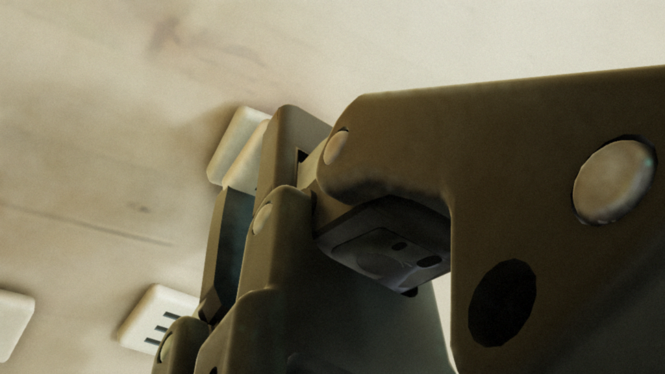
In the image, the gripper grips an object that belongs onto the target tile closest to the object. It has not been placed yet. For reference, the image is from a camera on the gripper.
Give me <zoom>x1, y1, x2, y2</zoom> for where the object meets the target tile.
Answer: <zoom>170, 50, 390, 270</zoom>
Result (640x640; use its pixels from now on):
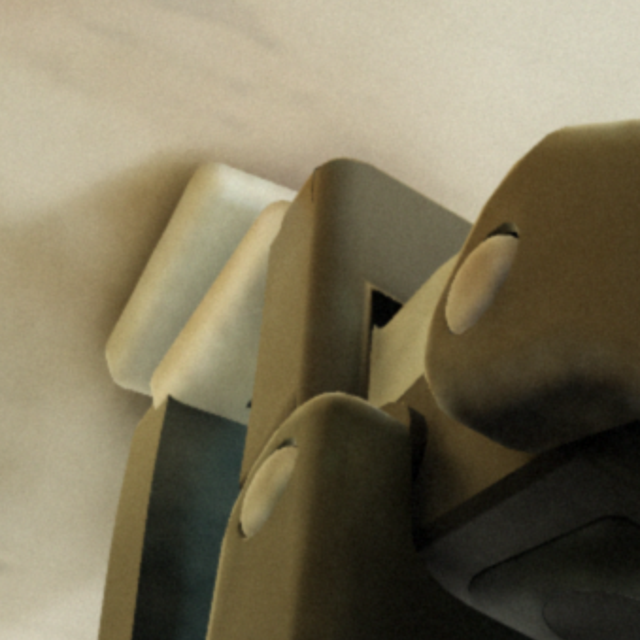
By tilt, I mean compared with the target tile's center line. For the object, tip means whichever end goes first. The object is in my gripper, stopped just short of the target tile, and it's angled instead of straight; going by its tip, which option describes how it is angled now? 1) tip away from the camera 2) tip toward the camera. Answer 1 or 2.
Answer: 2
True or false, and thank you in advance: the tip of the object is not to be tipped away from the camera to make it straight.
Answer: False
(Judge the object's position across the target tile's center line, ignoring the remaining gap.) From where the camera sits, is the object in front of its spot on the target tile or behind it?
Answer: in front
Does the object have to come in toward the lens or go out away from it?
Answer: out
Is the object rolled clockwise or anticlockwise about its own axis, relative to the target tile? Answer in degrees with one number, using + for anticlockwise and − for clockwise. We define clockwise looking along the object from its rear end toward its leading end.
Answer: -3
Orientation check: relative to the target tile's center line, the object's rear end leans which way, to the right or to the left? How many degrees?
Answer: 4° left
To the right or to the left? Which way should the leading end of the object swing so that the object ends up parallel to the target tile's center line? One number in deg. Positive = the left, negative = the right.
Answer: 4
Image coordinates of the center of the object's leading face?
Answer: [317, 333]
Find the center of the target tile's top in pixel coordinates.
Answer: [268, 324]
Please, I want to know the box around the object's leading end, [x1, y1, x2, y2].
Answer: [141, 190, 491, 459]
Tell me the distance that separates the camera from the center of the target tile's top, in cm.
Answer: 15.2 cm
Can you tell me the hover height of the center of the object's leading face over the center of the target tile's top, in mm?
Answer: 7.5
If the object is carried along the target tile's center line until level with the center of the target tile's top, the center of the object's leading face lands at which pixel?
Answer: [296, 283]
